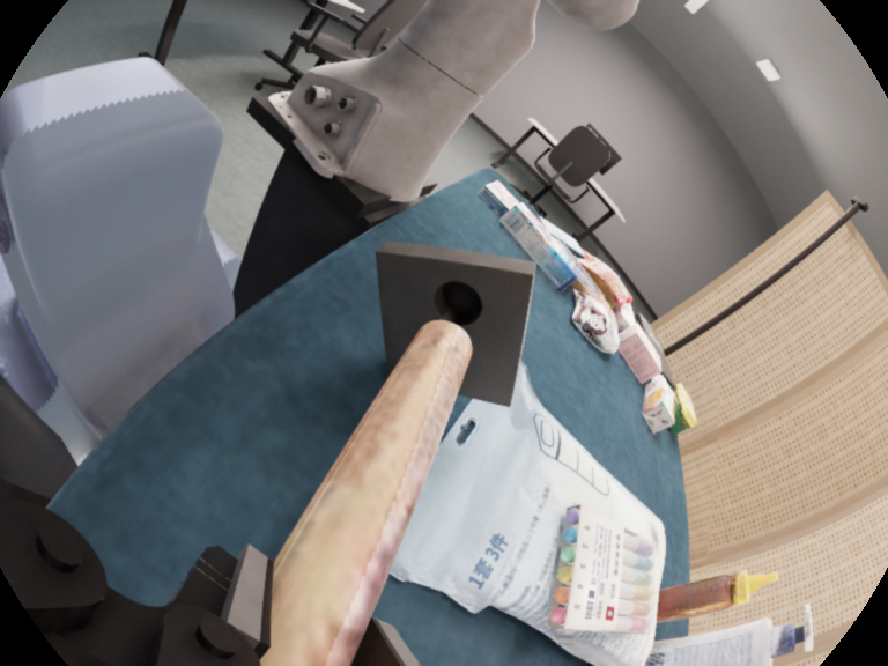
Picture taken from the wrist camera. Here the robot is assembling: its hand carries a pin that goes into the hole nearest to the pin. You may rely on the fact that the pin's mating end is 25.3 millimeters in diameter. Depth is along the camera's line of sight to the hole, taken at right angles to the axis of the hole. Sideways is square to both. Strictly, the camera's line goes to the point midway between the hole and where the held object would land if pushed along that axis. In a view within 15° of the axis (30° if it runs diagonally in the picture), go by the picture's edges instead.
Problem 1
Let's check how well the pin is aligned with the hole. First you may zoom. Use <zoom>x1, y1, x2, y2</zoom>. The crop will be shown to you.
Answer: <zoom>300, 210, 600, 510</zoom>
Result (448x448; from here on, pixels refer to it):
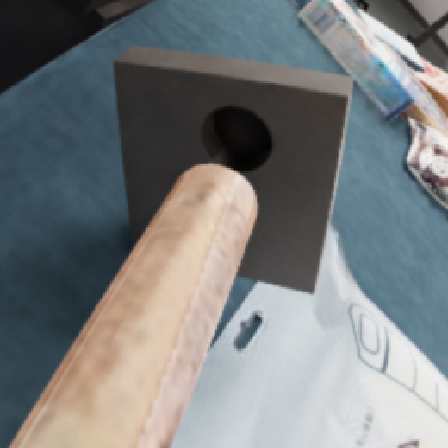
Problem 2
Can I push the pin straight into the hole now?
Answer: Not yet. Tilt the pin's back end 2 deg to the left and 5 deg further from the camera, pivoting on its leading end. Move the pin 4.8 mm to the left and 5.9 mm further from the camera. Then push it straight in.
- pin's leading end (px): x=217, y=198
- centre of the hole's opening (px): x=235, y=139
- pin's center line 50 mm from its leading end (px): x=159, y=315
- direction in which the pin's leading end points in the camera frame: [0.26, -0.49, 0.83]
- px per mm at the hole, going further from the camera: 2.3
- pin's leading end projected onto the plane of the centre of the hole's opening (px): x=254, y=135
